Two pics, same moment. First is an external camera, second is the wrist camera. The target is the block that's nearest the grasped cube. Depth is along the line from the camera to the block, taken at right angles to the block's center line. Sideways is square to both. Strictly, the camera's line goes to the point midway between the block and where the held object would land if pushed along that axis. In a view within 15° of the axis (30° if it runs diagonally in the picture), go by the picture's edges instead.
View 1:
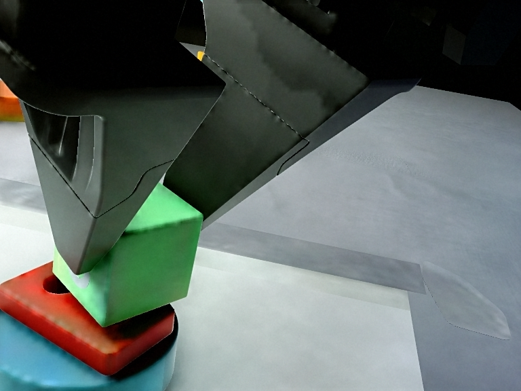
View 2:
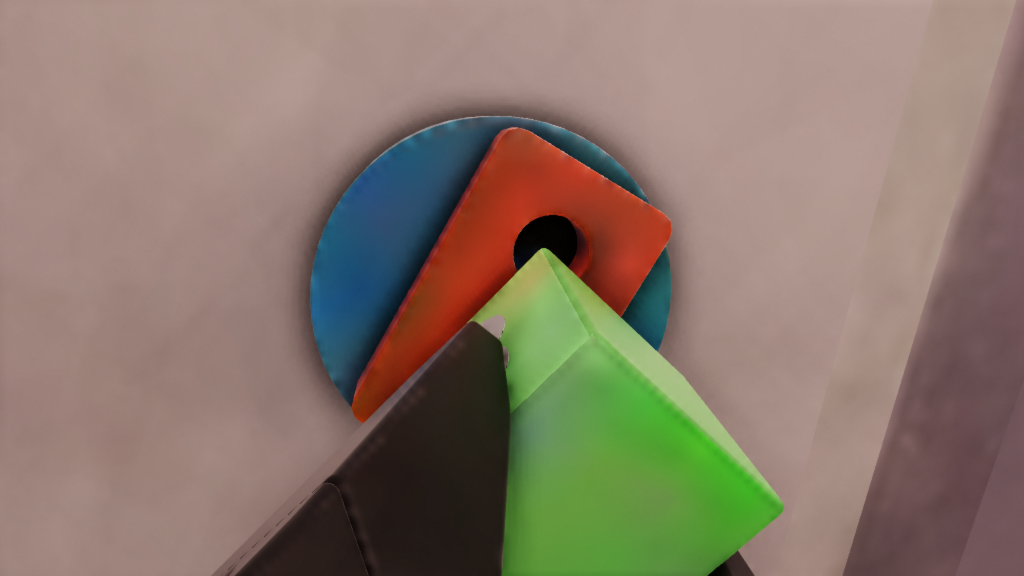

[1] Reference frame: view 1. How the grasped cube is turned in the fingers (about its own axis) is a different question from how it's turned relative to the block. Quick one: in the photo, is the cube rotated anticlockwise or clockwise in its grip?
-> It's rotated clockwise in its grip.

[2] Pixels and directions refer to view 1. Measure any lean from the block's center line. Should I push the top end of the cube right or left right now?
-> Left

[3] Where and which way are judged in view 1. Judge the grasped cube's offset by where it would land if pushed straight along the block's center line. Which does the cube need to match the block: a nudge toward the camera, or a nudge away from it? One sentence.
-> It needs a nudge toward the camera.

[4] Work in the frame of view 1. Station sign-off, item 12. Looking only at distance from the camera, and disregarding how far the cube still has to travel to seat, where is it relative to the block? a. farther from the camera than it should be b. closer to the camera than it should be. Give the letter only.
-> a

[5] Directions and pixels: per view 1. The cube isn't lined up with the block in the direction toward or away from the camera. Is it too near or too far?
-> Too far

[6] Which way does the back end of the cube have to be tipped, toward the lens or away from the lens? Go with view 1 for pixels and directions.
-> Away from the lens

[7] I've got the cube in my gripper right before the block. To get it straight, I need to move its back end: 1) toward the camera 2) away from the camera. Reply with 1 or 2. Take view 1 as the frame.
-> 2

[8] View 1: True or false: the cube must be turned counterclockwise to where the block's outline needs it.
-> True

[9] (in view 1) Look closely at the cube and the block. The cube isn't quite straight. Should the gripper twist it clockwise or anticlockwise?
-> anticlockwise

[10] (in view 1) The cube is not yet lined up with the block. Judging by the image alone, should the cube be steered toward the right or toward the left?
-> Toward the left

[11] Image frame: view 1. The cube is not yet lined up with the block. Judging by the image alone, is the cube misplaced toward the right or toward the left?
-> Toward the right
